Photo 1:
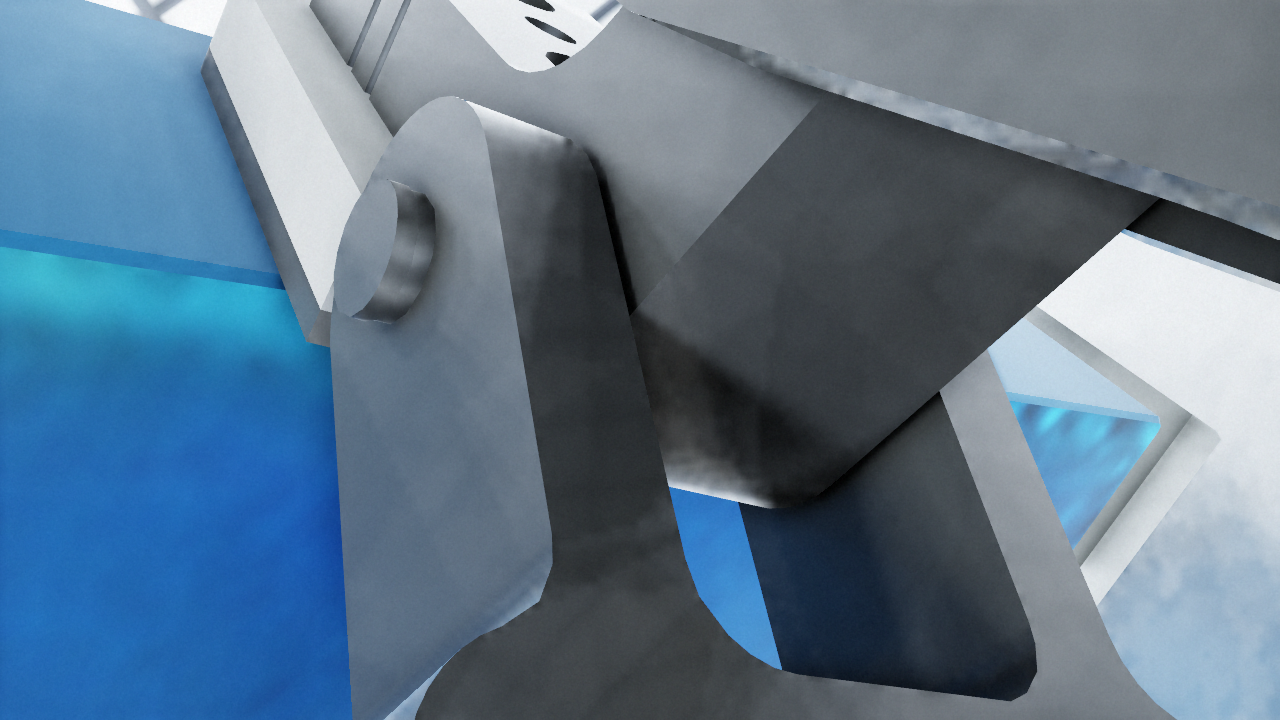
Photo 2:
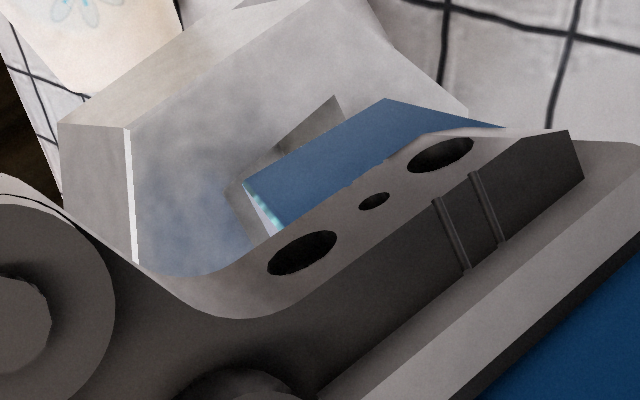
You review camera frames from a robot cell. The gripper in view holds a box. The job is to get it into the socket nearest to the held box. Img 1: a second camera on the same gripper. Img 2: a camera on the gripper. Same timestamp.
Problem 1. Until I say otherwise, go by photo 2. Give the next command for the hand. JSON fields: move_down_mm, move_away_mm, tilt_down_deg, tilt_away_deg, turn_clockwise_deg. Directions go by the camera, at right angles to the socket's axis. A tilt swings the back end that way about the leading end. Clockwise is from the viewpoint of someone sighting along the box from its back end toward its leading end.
{"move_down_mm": 0.2, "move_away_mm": -0.1, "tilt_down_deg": -12, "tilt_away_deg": 20, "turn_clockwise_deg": -3}
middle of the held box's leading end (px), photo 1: (900, 529)
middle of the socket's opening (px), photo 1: (970, 560)
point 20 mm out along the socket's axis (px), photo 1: (841, 504)
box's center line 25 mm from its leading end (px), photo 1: (758, 529)
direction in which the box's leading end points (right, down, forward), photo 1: [0.69, 0.09, 0.72]
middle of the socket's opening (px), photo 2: (331, 236)
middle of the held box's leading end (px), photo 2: (362, 243)
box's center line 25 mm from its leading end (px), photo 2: (404, 281)
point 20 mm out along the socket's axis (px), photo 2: (389, 250)
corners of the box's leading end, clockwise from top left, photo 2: (237, 176), (381, 98), (471, 301), (345, 376)
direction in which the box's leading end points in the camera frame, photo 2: [-0.26, -0.23, 0.94]
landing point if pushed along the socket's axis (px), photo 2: (331, 235)
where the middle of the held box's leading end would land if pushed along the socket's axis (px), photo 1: (969, 559)
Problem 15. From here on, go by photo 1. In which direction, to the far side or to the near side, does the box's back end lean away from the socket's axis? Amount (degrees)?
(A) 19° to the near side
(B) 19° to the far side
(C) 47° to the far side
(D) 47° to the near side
A
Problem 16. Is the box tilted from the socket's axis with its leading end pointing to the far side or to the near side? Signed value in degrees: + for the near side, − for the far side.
-19
